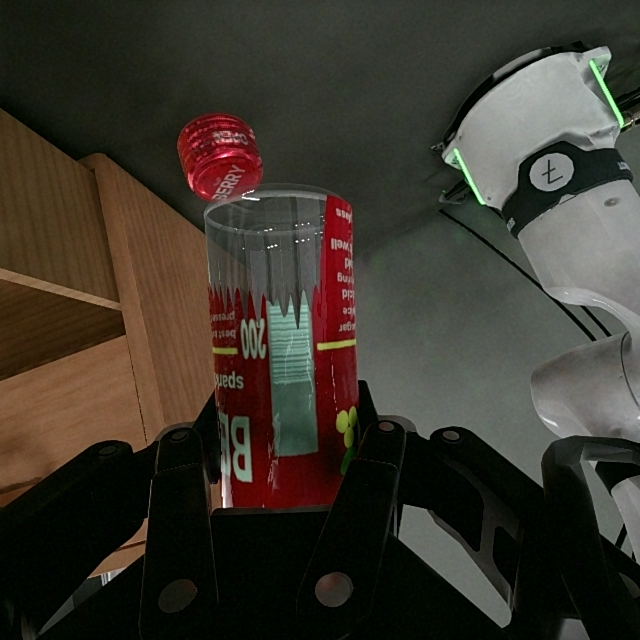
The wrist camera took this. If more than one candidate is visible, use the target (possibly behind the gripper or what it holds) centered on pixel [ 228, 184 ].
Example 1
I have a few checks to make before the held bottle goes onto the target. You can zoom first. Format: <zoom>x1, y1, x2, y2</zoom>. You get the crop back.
<zoom>120, 120, 480, 480</zoom>
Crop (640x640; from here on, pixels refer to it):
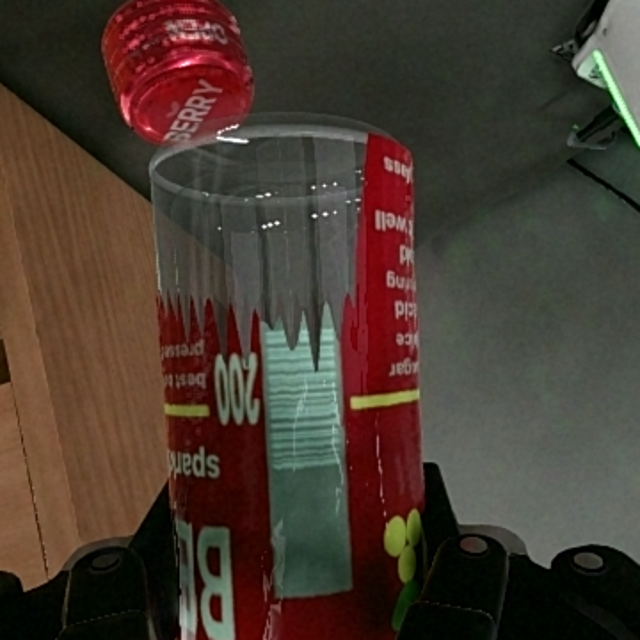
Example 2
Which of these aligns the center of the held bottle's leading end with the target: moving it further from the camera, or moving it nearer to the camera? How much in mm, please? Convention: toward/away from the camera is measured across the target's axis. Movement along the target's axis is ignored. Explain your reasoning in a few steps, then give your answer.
Leading end at (281, 151), target at (193, 113)
Gap along the axis ≈ 10.1 mm
Pushed straight on, it lands at (268, 110)
Its miss has a component of 16.5 px further from the camera
Scale that way ≈ 2.94 px/mm
Offset = 16.5 / 2.94 = 5.6 mm
So: 5.6 mm nearer
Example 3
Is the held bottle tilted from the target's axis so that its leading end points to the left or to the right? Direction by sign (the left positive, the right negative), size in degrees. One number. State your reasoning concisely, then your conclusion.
Leading end at (281, 151)
50 mm back along its center line: (293, 389)
If it were straight, that would be at (352, 374)
The difference has a component of 60.0 px to the left
At about 4.97 px/mm, that's 60.0 / 4.97 = 12.1 mm
Its back end leans asin(12.1 / 50) = 14° that way, so its leading end points to the right
So: -14
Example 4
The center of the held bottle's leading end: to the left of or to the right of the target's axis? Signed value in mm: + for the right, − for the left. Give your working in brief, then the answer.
Leading end at (281, 151), target at (193, 113)
Gap along the axis ≈ 10.1 mm
Pushed straight on, it lands at (268, 110)
Its miss has a component of 73.1 px to the right
Scale that way ≈ 4.82 px/mm
Offset = 73.1 / 4.82 = 15.2 mm
So: 15.2
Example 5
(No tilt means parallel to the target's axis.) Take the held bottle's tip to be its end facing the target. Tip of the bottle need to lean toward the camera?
No
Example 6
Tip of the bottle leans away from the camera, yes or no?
No
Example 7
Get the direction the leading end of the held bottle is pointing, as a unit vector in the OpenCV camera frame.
[-0.05, -1.00, 0.00]
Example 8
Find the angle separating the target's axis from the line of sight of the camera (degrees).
55
